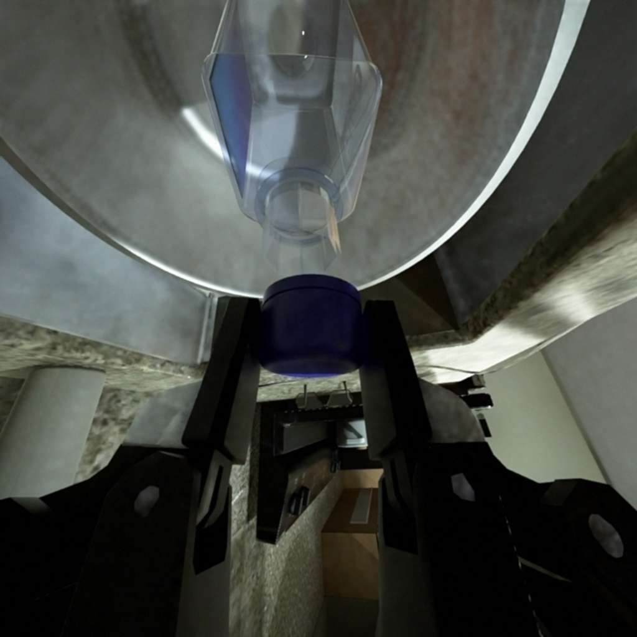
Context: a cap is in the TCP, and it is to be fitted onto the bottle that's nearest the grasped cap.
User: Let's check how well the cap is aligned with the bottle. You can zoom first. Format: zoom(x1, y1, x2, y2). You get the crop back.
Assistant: zoom(160, 170, 400, 410)
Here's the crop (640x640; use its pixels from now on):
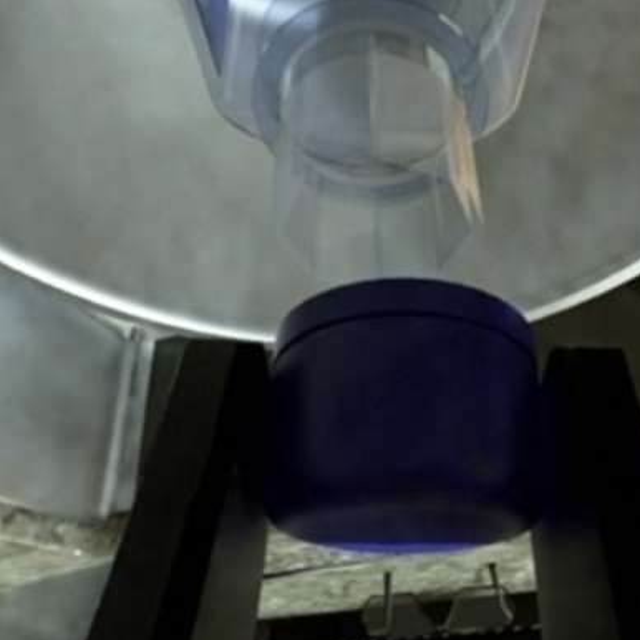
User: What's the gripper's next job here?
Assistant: Swing the cap's tail end 3.4 deg right, pivoting on its leading end. Move the cap 2.4 mm left and 6.3 mm to the near side. Then slide it straight on.
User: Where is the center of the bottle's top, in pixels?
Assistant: (378, 232)
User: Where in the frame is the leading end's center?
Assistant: (405, 354)
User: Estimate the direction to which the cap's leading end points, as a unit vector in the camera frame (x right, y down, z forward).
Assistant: [-0.01, -0.90, 0.43]
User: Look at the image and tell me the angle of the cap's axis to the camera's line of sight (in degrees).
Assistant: 60.7 deg
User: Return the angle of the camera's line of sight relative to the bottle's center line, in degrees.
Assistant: 49.9 deg
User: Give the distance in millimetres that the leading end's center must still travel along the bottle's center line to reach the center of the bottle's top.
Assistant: 13.9 mm
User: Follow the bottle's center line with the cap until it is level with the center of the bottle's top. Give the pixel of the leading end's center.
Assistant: (399, 263)
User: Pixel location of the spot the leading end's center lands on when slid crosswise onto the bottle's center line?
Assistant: (383, 329)
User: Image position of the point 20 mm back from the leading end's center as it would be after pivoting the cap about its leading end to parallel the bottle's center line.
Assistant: (416, 514)
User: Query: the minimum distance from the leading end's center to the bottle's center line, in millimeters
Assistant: 6.7 mm
